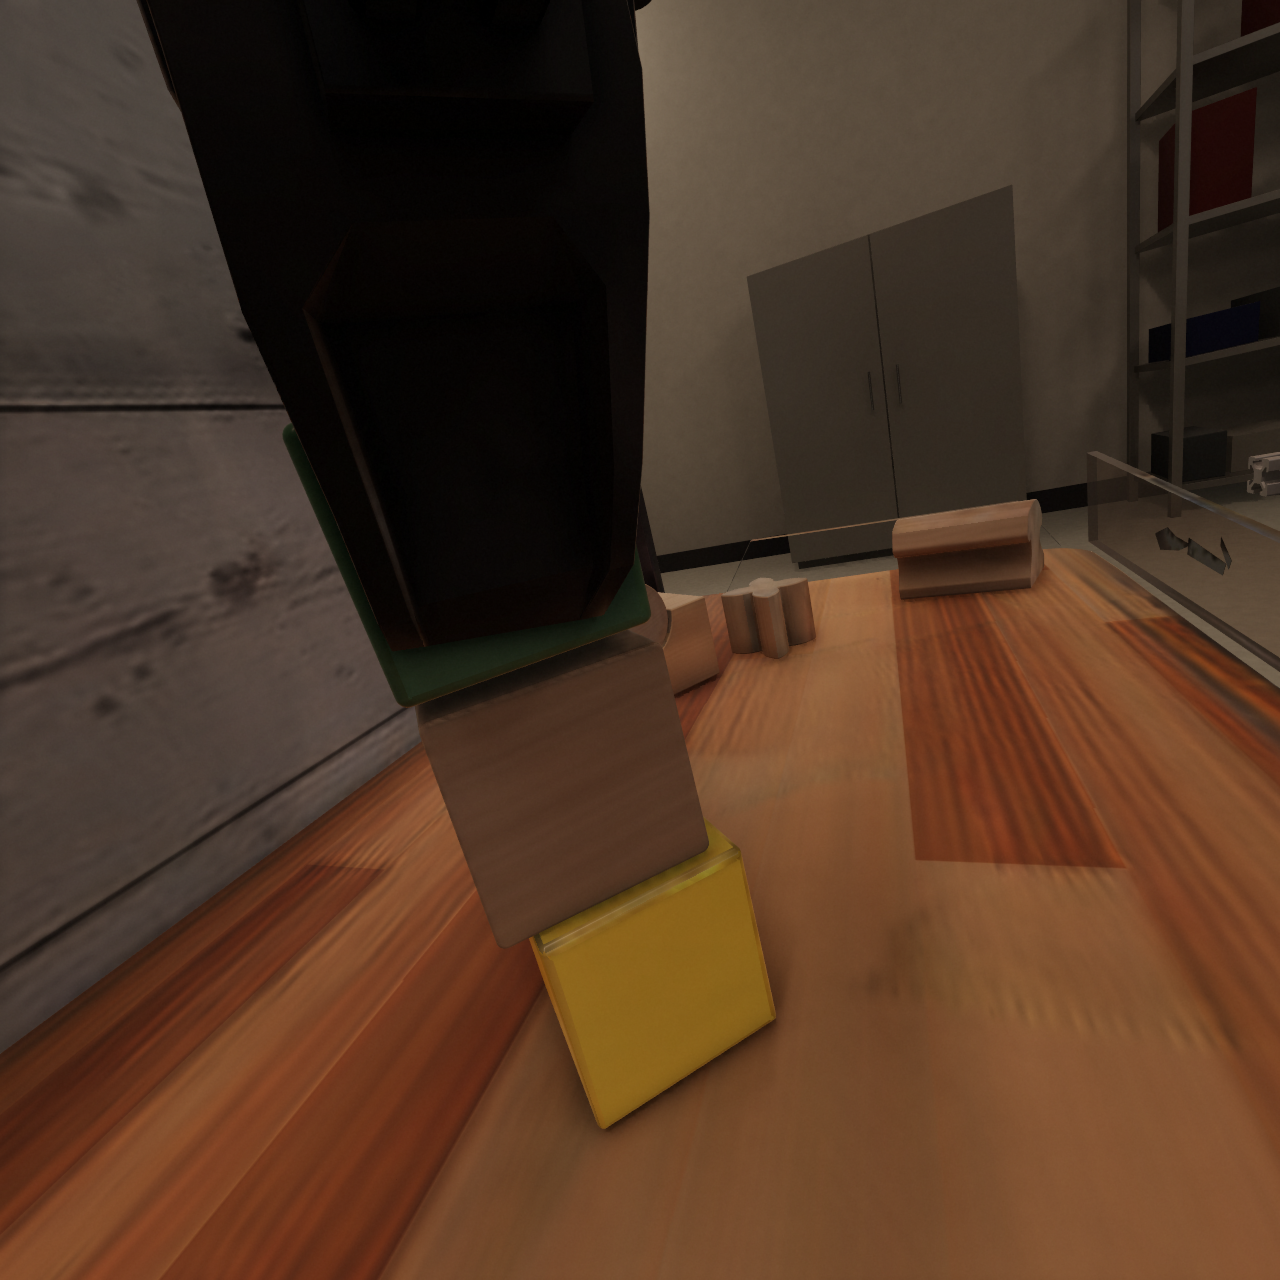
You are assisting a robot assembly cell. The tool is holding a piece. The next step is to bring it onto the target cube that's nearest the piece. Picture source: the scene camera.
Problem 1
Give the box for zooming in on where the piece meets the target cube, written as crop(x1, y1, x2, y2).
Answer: crop(230, 430, 790, 990)
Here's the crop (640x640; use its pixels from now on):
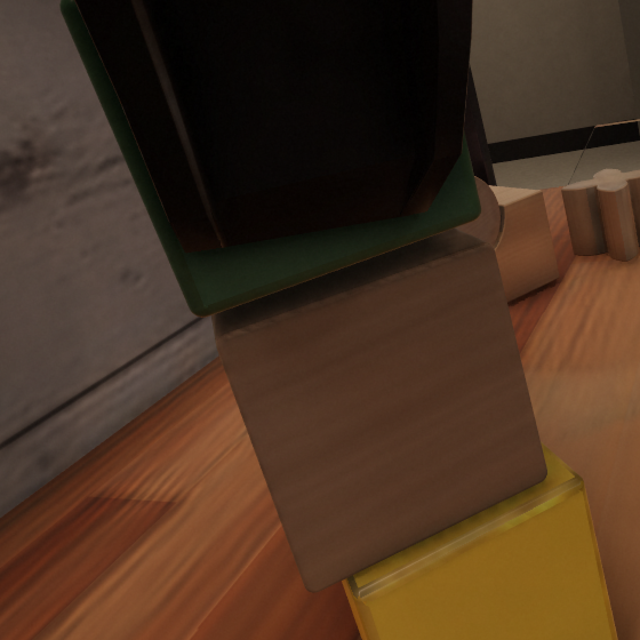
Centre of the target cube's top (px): (331, 255)
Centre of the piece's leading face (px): (321, 227)
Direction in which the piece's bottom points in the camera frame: [0.21, 0.89, 0.40]
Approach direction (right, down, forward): [0.22, 0.93, 0.28]
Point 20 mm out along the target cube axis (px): (280, 85)
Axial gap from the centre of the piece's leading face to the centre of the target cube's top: 4.0 mm
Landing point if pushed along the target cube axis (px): (331, 260)

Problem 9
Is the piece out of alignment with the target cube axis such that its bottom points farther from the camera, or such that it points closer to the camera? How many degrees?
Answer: Farther, 7.2°

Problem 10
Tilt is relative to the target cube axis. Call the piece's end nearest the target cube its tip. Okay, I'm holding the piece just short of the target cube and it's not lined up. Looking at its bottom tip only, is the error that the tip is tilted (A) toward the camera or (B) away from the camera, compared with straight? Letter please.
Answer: B

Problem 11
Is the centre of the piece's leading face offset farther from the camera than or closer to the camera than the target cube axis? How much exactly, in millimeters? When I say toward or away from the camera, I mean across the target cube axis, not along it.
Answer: Closer, 2.0 mm

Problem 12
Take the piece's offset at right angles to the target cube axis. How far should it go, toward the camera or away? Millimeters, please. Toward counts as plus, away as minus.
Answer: -2.0 mm

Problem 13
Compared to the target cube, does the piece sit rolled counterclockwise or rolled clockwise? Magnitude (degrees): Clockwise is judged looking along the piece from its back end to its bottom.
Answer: Clockwise, 2.0°

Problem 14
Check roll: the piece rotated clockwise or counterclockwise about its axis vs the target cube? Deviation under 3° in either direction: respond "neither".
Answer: neither

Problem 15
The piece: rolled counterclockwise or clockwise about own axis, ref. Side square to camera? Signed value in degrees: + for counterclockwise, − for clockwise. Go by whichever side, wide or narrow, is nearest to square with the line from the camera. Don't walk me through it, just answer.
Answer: +5.4
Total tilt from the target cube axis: 7.3°
